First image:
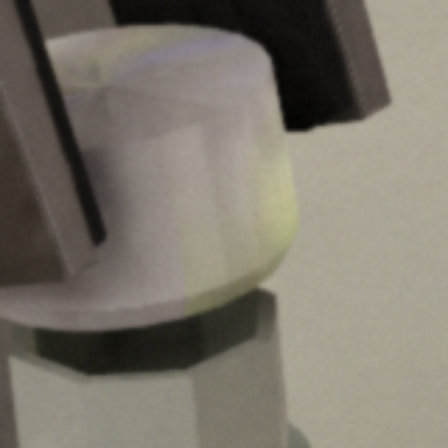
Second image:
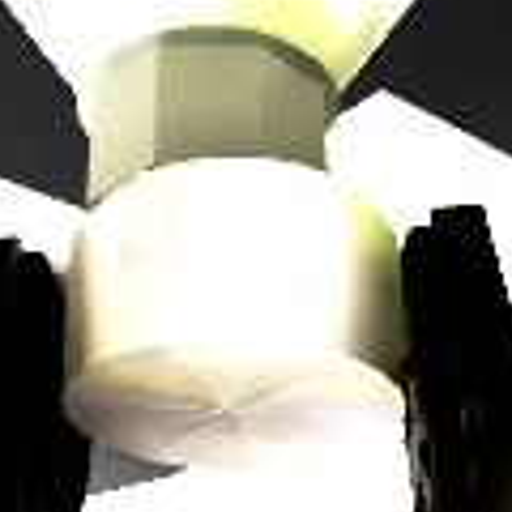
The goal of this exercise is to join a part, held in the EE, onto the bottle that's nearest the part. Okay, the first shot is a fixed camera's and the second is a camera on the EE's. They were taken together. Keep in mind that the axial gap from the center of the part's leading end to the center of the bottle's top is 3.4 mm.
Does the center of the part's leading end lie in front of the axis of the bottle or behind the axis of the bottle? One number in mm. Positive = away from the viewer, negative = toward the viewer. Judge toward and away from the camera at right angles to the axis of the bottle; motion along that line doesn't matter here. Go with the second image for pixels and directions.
-3.4
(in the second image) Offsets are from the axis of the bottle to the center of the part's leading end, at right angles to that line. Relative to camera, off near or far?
Near
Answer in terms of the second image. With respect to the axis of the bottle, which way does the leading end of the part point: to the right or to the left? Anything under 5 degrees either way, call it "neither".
neither
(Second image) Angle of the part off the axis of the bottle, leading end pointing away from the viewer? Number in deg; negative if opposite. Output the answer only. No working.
2.6
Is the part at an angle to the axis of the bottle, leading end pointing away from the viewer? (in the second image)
yes
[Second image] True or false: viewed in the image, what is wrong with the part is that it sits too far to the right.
True
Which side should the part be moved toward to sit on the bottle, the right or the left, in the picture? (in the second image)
left
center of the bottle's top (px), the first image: [142, 323]
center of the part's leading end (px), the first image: [131, 267]
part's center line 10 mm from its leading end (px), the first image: [114, 157]
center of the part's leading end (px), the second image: [234, 241]
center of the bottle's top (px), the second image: [209, 227]
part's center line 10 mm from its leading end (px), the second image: [233, 343]
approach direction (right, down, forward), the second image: [0.01, -0.89, 0.45]
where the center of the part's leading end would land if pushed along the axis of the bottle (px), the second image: [234, 208]
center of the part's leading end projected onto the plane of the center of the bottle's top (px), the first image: [135, 304]
